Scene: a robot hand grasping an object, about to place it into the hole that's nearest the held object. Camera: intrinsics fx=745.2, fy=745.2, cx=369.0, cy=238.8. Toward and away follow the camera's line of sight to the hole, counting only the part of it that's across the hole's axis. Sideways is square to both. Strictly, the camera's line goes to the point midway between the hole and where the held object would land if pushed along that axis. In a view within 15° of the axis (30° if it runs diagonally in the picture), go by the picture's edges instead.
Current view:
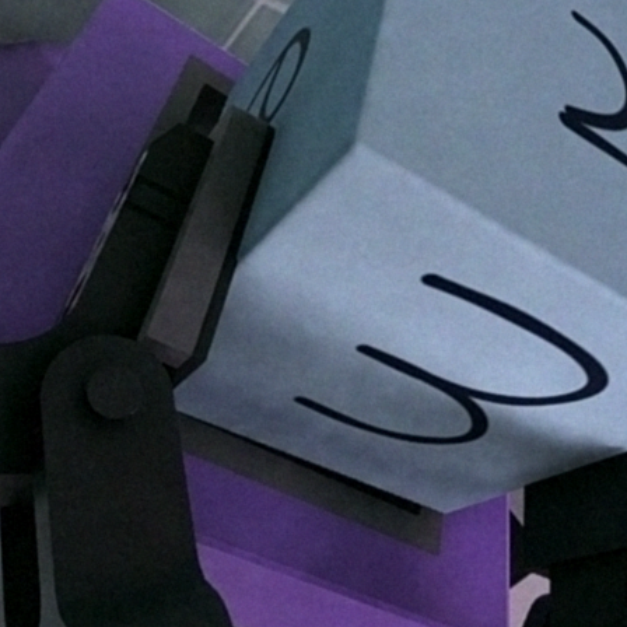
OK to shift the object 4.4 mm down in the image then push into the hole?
No. That move goes the wrong way. Tilt the object's back end 4° away from the camera, pivoting on its leading end. Move the object 4.4 mm up in the image. Then push it straight in.
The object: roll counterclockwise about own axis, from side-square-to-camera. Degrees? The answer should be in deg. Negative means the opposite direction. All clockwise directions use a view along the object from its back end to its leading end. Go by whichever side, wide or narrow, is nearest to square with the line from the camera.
32
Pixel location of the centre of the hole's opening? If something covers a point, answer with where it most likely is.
(303, 282)
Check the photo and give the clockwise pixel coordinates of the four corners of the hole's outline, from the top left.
(204, 81), (442, 230), (420, 517), (73, 367)
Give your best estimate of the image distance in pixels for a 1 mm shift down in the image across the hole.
5.0
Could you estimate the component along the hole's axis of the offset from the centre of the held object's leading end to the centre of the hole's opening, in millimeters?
3.7 mm
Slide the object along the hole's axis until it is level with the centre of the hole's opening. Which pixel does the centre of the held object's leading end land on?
(320, 296)
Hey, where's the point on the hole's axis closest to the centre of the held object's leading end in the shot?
(313, 273)
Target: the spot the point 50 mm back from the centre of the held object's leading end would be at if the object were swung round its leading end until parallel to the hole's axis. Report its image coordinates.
(508, 144)
